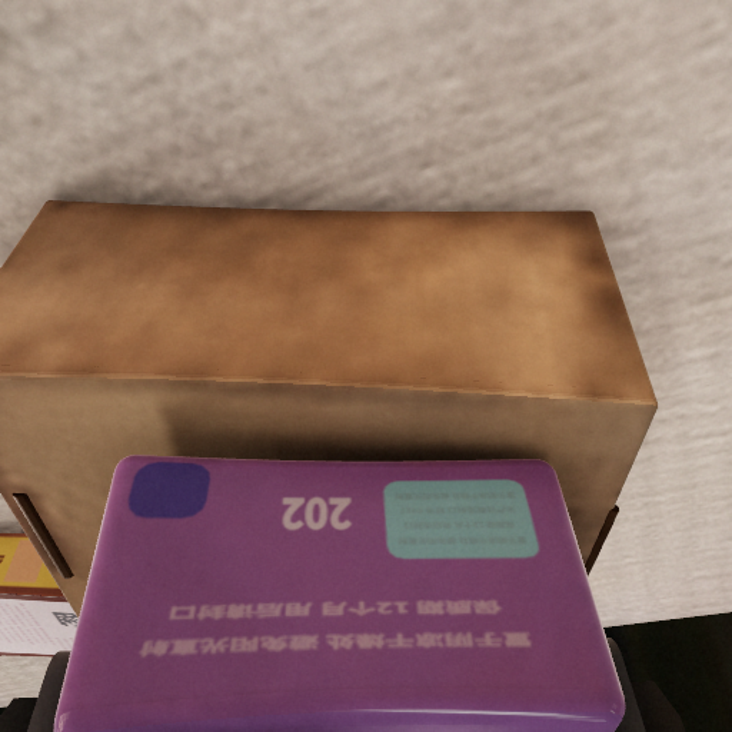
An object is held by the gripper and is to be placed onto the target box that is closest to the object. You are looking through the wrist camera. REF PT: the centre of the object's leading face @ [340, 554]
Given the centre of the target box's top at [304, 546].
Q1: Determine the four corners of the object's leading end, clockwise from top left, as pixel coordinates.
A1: [119, 448], [554, 443], [500, 629], [181, 636]
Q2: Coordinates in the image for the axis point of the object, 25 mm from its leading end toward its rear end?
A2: [340, 691]
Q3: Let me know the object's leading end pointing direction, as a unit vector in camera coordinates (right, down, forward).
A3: [-0.03, -0.67, 0.74]
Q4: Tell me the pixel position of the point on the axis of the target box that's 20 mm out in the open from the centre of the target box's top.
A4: [290, 646]
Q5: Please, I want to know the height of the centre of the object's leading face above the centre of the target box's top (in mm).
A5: 5.1 mm
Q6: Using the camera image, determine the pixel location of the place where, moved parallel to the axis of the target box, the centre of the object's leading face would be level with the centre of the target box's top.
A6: [342, 529]
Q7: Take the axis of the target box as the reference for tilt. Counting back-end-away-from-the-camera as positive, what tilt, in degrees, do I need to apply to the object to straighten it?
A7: 3.1 degrees
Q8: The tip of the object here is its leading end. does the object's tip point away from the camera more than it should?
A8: yes
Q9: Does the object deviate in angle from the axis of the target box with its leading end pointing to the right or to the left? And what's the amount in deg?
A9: left, 4.8 degrees
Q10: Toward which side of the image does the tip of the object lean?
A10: Left
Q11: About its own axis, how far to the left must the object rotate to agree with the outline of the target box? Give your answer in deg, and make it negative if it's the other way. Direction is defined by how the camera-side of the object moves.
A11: 0.9
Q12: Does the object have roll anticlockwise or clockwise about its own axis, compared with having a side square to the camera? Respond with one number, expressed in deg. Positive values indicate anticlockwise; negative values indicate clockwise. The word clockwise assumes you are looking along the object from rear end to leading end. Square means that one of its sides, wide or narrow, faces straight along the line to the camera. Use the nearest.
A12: 0.6
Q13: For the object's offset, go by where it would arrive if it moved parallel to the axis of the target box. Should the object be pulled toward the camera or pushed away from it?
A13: pushed
